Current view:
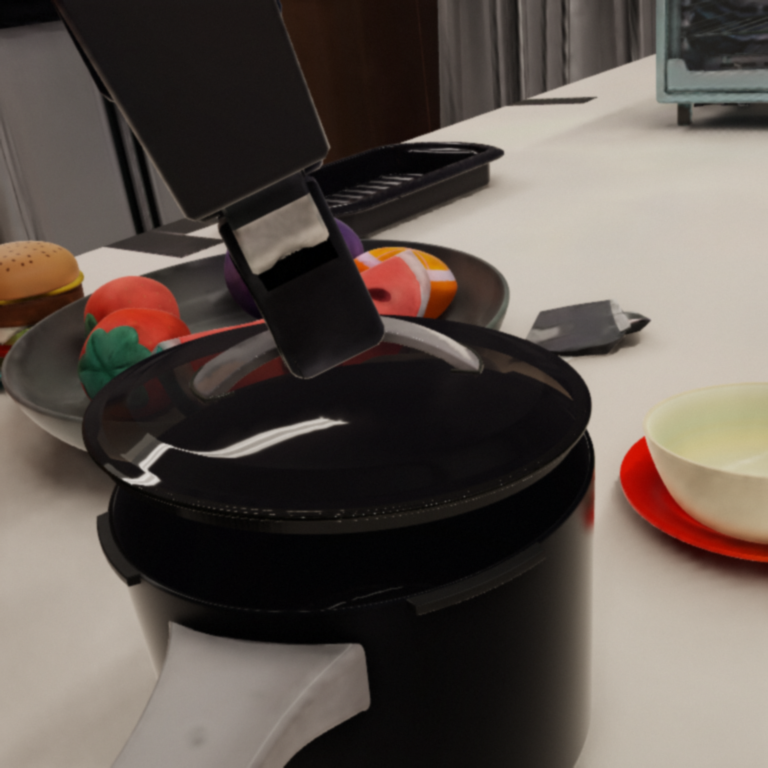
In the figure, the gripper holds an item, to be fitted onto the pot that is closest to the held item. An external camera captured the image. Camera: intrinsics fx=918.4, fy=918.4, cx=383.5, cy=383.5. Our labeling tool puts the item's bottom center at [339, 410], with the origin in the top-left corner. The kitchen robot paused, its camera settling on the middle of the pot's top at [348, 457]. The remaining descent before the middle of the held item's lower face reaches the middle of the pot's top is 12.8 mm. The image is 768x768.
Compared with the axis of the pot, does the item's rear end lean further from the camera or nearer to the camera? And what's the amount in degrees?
further, 2°

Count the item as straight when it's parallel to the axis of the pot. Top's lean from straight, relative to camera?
2° away from the camera.

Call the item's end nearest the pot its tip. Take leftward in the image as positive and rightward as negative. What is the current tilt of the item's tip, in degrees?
5°

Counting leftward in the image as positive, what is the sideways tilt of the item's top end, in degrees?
-5°

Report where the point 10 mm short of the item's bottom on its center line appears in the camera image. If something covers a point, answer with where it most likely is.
[337, 369]

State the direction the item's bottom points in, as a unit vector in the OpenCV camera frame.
[0.03, 0.93, 0.38]

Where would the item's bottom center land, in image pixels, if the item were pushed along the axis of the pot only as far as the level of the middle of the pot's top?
[347, 458]

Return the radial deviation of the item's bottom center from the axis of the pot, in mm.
0.7 mm
